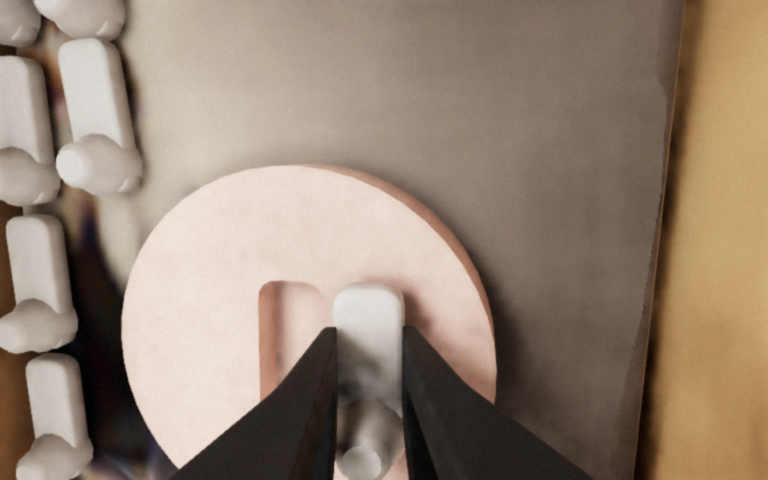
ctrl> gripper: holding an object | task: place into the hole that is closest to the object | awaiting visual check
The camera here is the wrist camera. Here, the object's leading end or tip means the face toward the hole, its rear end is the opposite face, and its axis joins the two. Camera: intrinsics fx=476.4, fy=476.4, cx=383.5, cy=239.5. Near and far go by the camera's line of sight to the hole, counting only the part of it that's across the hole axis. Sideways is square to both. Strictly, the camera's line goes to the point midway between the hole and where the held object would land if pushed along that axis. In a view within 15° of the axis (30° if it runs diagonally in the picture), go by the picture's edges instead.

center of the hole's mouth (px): [293, 365]
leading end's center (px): [371, 368]
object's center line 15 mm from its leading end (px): [363, 398]
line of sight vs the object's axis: 27 deg
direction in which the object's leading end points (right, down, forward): [0.11, -0.18, 0.98]
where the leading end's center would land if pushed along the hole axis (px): [376, 358]

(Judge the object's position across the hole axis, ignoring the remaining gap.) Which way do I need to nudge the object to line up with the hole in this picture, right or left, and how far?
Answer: Left, 17 mm

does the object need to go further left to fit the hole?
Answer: yes

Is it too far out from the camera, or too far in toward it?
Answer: Too far in toward the camera, 17 mm.

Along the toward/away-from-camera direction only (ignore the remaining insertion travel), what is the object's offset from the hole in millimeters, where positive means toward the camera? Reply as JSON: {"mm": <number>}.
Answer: {"mm": 17}

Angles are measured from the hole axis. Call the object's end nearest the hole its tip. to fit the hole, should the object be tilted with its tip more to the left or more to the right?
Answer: right

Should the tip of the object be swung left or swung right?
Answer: It should be swung right.
